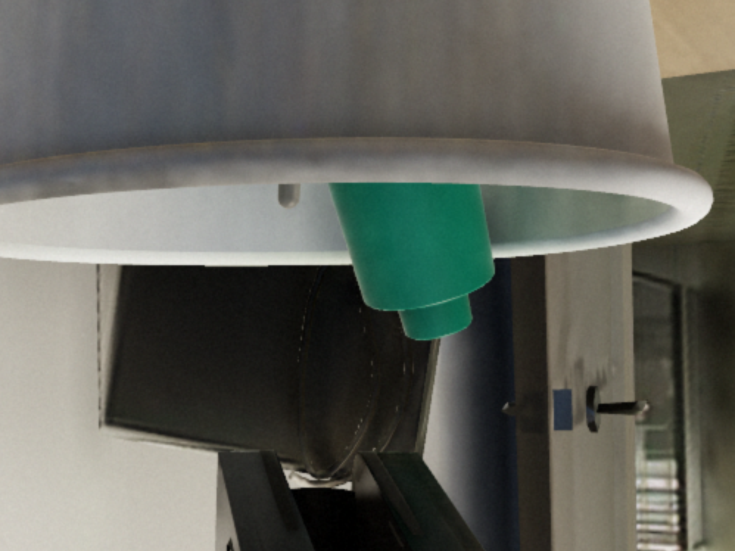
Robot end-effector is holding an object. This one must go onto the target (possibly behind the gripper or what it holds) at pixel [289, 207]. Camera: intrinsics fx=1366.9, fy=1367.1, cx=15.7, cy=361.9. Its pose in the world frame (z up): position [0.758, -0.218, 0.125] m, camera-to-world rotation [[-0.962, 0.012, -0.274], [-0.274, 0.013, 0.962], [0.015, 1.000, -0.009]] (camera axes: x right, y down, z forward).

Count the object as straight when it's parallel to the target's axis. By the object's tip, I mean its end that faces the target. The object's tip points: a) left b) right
a
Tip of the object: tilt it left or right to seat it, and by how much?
Right by 2°
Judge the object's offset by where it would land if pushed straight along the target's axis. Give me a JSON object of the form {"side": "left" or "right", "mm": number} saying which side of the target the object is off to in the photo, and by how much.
{"side": "right", "mm": 1.8}
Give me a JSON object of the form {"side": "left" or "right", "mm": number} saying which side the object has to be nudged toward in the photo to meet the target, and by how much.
{"side": "left", "mm": 1.8}
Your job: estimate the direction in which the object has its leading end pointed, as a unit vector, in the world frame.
[-0.11, 0.29, -0.95]
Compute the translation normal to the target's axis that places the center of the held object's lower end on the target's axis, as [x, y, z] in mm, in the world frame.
[3.6, -3.0, 0.0]
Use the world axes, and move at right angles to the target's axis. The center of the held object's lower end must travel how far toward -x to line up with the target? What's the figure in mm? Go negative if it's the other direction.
-3.6
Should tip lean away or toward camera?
toward
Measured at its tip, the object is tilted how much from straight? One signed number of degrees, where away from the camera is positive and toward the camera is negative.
+18°
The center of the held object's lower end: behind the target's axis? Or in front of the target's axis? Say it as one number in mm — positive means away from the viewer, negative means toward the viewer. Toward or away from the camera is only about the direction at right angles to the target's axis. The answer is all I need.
4.3
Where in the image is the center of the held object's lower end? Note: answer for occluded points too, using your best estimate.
(309, 498)
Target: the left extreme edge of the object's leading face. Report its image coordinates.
(257, 500)
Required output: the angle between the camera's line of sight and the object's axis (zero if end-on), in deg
78 deg
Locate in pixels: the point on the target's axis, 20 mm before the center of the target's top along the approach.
(291, 375)
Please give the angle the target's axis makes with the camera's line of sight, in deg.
83 deg
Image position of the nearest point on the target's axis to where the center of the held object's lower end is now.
(294, 501)
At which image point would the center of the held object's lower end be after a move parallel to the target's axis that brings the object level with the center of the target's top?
(304, 210)
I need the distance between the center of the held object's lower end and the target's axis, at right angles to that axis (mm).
4.6 mm
